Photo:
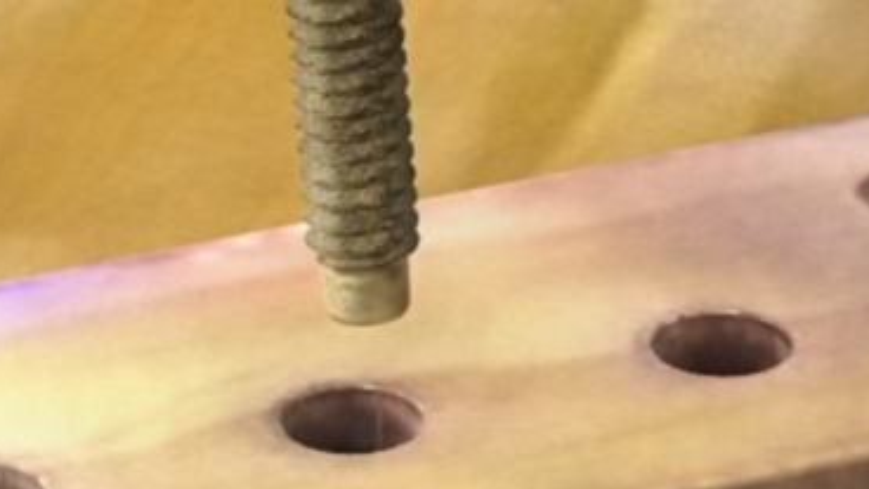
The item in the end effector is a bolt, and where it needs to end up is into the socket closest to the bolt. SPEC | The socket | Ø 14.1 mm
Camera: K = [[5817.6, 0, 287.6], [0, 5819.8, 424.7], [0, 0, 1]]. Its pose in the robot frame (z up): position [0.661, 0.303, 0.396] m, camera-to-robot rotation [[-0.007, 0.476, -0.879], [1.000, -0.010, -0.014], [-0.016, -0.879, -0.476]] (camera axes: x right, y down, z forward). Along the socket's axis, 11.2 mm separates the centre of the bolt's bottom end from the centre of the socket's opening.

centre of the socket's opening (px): (352, 418)
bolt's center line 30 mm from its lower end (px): (346, 29)
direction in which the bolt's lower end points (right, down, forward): [0.08, 0.90, 0.43]
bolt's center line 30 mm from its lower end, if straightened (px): (365, 35)
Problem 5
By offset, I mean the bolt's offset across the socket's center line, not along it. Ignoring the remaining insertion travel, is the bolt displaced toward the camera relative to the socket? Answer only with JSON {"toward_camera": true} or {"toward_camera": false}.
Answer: {"toward_camera": false}
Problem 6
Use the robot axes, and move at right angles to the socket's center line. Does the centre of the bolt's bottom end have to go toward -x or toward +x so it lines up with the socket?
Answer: +x
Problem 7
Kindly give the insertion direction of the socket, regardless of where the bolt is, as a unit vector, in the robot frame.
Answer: [0.00, 0.00, -1.00]
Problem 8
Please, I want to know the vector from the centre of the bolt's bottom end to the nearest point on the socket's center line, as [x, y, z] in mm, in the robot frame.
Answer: [1.5, -1.7, 0.0]
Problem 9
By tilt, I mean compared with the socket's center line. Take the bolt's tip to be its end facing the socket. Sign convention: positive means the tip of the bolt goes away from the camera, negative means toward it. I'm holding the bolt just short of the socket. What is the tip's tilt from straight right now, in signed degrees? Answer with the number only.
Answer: -3
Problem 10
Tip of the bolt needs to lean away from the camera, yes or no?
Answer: Yes
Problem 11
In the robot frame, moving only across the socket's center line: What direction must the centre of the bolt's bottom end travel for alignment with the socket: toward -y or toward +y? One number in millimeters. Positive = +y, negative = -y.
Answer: -1.7
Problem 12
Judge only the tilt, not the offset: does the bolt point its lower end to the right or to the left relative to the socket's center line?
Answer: right
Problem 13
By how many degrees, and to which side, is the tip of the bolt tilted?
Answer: 4° to the right
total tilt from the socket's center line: 5°
